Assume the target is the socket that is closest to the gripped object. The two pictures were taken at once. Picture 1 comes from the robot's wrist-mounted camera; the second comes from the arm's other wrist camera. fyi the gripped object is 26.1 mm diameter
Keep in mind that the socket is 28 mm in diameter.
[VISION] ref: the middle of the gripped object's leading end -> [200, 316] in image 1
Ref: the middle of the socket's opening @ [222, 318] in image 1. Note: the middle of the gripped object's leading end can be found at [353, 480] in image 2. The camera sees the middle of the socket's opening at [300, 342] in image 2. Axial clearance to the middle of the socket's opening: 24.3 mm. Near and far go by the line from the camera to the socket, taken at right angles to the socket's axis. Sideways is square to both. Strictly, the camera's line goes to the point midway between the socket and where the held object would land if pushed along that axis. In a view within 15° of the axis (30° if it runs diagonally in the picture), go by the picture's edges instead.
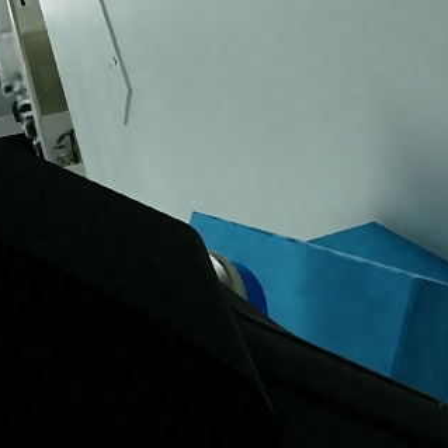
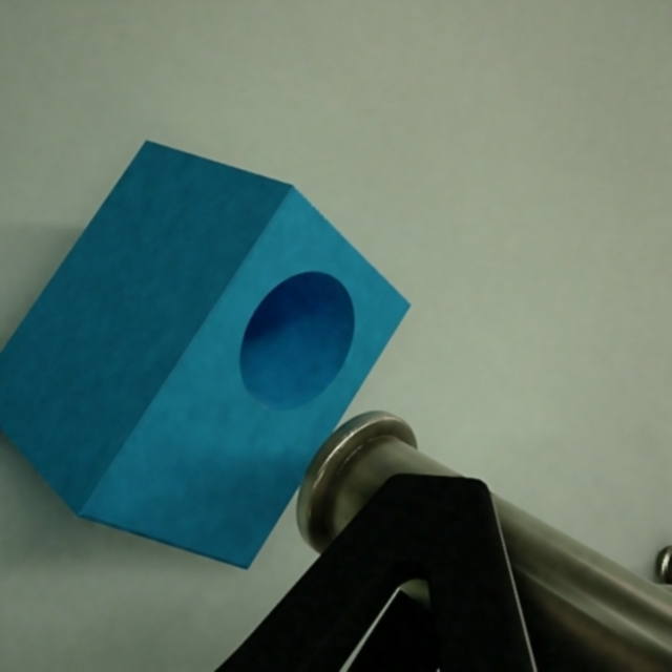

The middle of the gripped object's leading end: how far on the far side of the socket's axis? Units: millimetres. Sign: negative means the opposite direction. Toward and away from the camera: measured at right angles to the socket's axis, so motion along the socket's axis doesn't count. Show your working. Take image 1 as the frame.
Image 1: leading end at [200, 316], socket at [222, 318]
Image 2: leading end at [353, 480], socket at [300, 342]
Let g be the gap along the axis, d the offset away from image 1's camera, and s the offset downward in image 1
s ≈ 0.1 mm
In image 1 it looks 4.4 mm out along the axis: 0.68 g + 0.73 d = 4.4
In image 2 it looks 16.4 mm across the axis (down is positive): -0.99 d + 0.13 s = 16.4
Solving: g = 24.2 mm, d = -16.6 mm
So: -16.6
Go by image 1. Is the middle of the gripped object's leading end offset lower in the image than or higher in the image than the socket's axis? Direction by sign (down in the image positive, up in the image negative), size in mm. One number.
0.1
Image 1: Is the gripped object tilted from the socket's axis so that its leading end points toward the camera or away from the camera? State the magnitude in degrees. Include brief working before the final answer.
If it were straight, the gripped object would be seen about 45° from end-on
It's seen about 46° from end-on
Its back end leans 46 - 45 = 1° away from the camera, so its leading end points toward the camera
So: toward, 1°
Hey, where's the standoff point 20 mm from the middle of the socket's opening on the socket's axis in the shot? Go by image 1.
[161, 310]
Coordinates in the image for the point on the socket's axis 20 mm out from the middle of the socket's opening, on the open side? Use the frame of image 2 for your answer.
[374, 381]
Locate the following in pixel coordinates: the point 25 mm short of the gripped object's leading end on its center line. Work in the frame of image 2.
[471, 556]
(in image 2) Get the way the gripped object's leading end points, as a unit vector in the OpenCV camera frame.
[-0.67, -0.32, 0.67]
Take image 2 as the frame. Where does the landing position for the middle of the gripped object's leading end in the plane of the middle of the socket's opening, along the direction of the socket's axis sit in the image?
[266, 421]
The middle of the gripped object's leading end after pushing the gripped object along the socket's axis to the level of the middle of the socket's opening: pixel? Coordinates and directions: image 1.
[277, 326]
